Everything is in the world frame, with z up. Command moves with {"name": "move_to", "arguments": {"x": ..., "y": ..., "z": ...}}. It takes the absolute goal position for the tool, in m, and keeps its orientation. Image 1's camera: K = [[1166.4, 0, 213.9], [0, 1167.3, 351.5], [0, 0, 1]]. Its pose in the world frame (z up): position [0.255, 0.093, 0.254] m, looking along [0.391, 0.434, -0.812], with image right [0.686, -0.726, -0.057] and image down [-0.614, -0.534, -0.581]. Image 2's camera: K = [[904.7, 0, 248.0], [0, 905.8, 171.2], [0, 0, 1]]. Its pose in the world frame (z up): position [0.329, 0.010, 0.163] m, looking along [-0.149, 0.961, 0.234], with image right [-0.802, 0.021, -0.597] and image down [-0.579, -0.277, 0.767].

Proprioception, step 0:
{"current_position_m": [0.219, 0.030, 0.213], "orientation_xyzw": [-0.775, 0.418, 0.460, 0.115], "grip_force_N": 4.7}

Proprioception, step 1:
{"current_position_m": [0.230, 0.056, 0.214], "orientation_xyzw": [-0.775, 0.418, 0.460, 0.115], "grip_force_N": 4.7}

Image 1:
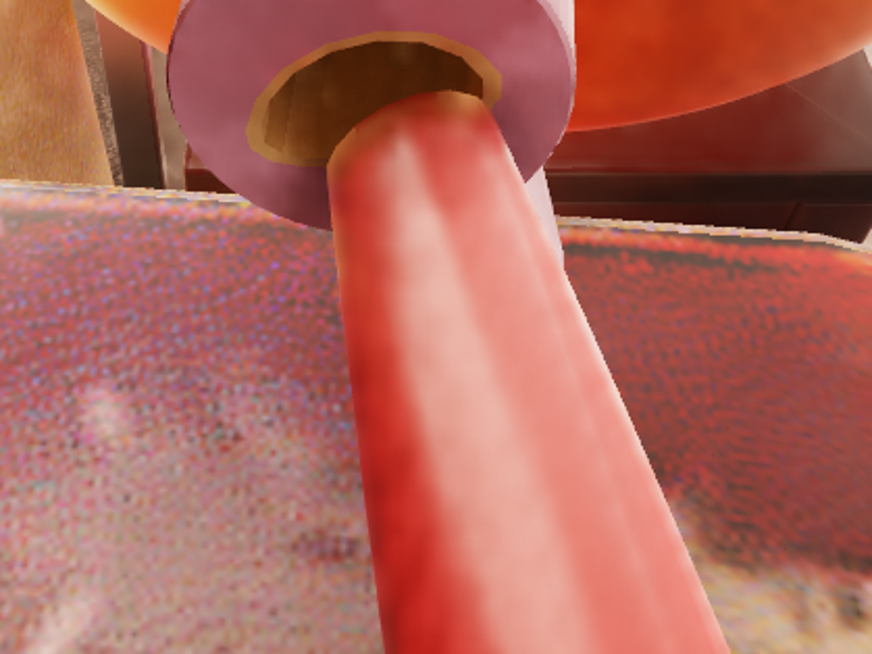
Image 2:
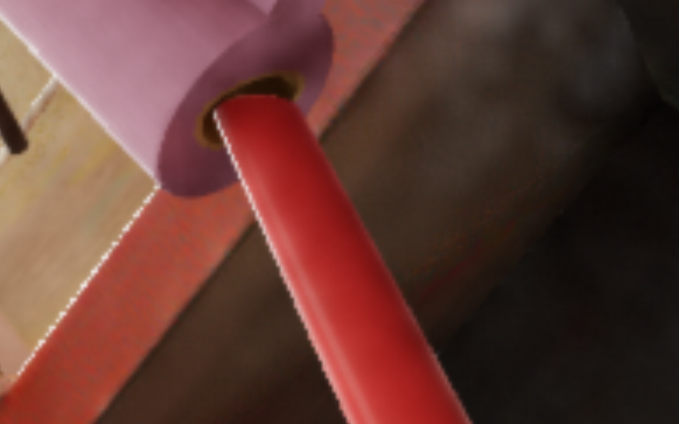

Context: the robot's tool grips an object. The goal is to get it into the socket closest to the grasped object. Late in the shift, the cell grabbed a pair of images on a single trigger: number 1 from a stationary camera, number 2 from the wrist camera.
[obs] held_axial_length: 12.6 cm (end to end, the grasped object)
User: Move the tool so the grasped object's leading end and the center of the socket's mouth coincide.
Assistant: {"name": "move_to", "arguments": {"x": 0.230, "y": 0.060, "z": 0.215}}
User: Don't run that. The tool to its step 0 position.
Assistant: {"name": "move_to", "arguments": {"x": 0.219, "y": 0.030, "z": 0.213}}
